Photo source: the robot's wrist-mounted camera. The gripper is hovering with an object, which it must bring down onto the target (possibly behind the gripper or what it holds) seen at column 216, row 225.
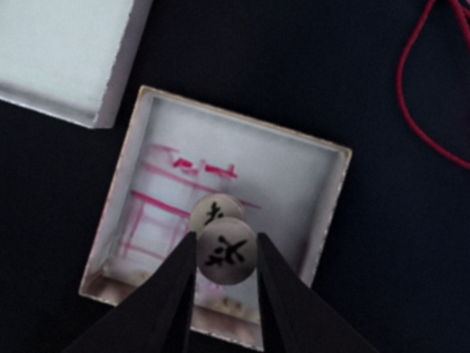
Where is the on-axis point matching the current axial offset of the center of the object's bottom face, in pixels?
[215, 228]
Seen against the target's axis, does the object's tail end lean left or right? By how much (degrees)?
0 degrees
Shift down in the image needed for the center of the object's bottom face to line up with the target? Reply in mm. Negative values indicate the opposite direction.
-8
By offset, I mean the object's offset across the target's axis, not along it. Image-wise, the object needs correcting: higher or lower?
Higher
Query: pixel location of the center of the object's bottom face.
[227, 246]
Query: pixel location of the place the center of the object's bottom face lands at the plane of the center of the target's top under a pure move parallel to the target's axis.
[227, 242]
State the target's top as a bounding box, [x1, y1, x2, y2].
[188, 197, 244, 252]
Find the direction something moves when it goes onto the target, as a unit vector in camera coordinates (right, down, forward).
[0.01, 0.00, 1.00]
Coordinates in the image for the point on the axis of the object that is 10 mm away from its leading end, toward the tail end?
[226, 254]
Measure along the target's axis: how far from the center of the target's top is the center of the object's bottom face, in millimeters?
Unclear when looking along the axis: roughly 0 to 13 mm. A look from the side would help.
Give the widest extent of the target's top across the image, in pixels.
56 px
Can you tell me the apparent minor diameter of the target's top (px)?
55 px
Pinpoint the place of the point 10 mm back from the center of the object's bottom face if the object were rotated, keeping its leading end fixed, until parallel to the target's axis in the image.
[226, 253]
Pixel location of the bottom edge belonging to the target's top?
[216, 253]
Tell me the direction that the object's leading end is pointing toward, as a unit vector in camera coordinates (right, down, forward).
[0.01, -0.02, 1.00]
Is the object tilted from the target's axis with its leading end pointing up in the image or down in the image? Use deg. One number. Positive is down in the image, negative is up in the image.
-1
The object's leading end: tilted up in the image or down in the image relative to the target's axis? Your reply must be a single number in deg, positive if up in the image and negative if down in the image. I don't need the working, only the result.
1
